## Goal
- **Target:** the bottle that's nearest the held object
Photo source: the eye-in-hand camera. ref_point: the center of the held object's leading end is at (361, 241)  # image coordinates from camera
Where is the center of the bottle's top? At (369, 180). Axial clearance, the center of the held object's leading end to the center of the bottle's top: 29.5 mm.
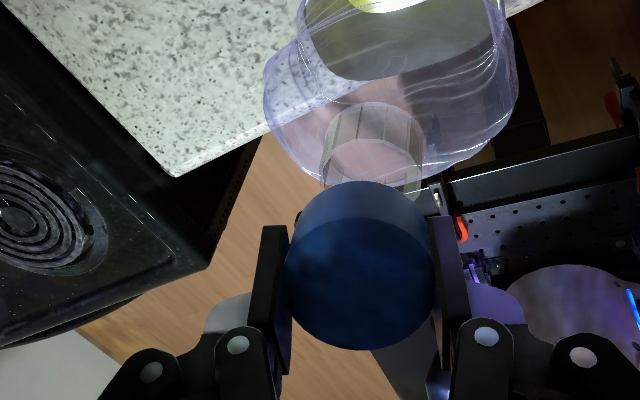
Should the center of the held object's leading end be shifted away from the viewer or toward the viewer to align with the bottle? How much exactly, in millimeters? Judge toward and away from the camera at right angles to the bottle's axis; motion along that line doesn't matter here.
0 mm
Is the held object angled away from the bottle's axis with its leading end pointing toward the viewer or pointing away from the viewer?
Away
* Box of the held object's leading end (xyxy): [295, 179, 429, 298]
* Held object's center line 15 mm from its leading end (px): (360, 267)
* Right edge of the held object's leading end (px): (429, 249)
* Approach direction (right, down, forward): [0.15, -0.65, 0.74]
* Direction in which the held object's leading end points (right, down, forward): [0.09, -0.42, 0.90]
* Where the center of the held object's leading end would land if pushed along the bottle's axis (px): (369, 181)
